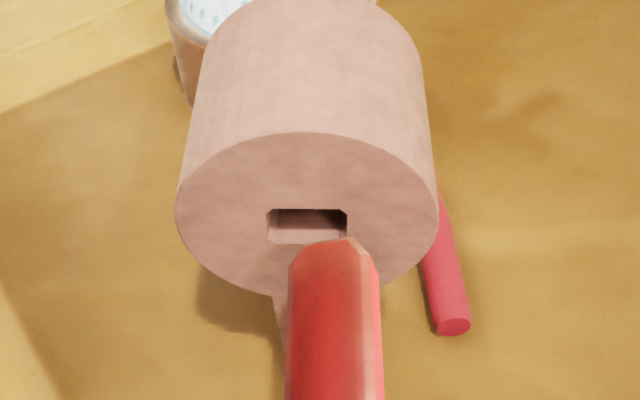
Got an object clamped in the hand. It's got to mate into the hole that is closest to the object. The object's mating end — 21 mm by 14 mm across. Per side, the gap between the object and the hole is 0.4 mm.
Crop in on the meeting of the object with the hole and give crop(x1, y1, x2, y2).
crop(140, 70, 470, 400)
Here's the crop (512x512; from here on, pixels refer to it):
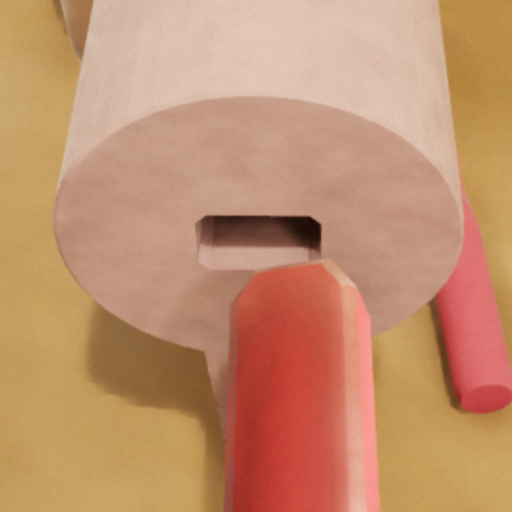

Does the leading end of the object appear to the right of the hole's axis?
Yes

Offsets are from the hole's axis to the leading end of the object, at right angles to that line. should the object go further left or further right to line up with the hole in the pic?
further left

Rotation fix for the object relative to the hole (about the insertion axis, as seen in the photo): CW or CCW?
CW

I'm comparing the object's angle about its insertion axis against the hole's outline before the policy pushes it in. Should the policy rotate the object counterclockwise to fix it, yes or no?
No.

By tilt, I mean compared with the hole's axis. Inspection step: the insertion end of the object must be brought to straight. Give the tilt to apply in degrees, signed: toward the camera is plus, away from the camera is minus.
-6°

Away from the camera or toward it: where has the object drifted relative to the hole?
Toward it

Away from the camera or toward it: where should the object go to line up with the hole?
Away from it

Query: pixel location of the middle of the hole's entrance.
(258, 243)

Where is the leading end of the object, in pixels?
(300, 279)

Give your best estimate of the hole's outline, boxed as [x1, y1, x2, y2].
[194, 215, 321, 270]

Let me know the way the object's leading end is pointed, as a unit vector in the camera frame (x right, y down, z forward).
[0.01, -0.81, 0.59]

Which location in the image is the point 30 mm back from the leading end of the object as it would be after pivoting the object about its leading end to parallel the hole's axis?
(299, 440)

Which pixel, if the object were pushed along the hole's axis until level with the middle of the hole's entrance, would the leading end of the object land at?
(300, 224)
